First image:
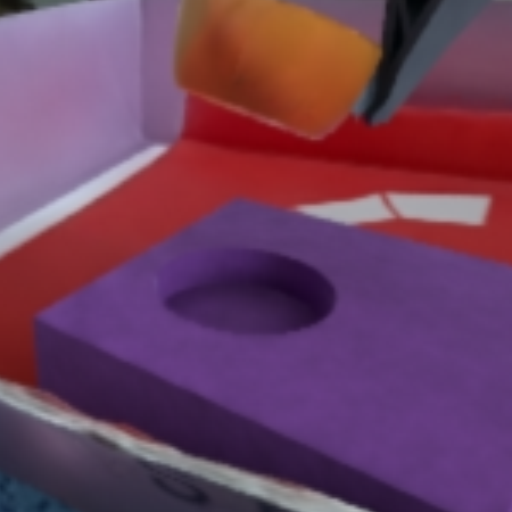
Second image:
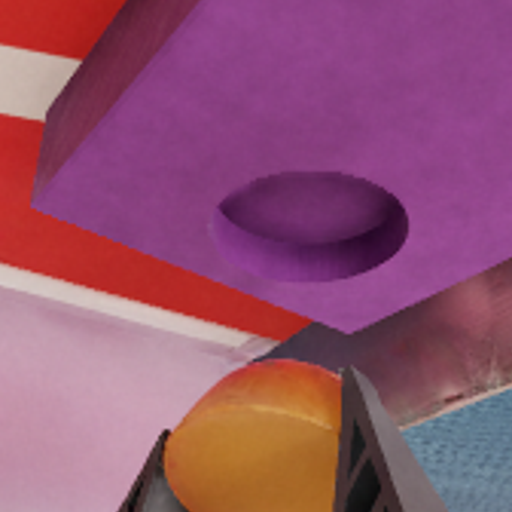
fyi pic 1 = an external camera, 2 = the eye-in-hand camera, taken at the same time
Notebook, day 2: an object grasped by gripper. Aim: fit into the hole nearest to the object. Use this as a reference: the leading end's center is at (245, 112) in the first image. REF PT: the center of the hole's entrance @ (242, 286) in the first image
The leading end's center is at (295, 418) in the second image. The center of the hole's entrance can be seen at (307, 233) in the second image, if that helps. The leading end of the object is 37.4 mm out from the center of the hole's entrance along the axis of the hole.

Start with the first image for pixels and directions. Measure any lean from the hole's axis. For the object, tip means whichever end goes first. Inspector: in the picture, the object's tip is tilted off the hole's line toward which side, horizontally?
Left
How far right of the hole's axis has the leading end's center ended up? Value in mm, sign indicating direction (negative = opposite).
-3
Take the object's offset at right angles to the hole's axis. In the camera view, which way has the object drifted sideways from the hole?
To the left
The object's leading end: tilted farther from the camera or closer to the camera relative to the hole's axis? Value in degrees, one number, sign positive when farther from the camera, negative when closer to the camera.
-17
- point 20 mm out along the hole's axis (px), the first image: (252, 200)
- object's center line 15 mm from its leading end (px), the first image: (280, 33)
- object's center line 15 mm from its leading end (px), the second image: (277, 484)
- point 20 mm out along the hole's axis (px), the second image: (306, 325)
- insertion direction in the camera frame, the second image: [0.06, -0.92, 0.40]
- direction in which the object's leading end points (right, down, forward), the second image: [0.28, -0.68, 0.67]
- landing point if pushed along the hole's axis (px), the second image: (299, 241)
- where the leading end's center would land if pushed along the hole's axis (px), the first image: (227, 282)
